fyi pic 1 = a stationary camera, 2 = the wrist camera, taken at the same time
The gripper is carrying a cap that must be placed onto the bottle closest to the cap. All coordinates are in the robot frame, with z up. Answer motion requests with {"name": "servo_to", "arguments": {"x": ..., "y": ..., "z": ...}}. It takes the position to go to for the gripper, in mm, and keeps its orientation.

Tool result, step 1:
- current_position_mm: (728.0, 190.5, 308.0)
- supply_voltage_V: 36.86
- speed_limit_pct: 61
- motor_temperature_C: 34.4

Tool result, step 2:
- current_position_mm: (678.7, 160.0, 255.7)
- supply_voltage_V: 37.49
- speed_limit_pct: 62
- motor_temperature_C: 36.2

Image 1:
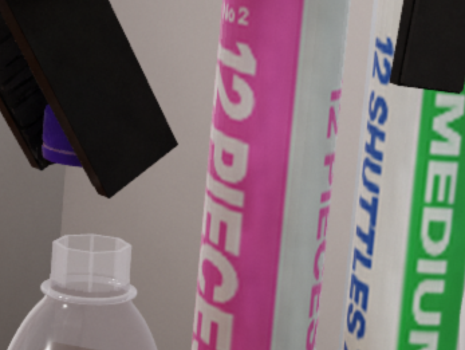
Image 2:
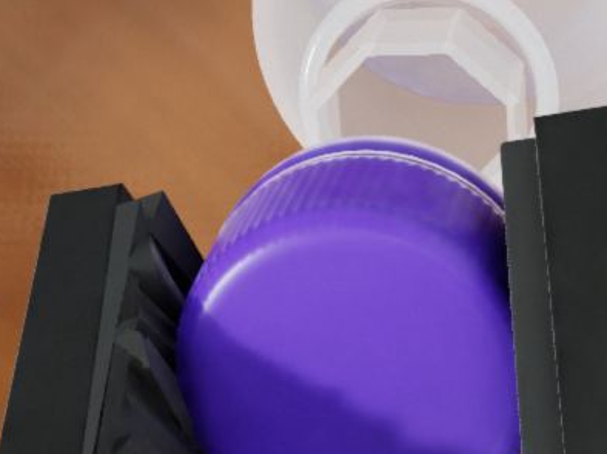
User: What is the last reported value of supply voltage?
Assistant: 37.49 V
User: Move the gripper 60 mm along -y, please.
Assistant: {"name": "servo_to", "arguments": {"x": 678.7, "y": 100.0, "z": 255.7}}
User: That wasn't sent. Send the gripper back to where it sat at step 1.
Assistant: {"name": "servo_to", "arguments": {"x": 728.0, "y": 190.5, "z": 308.0}}
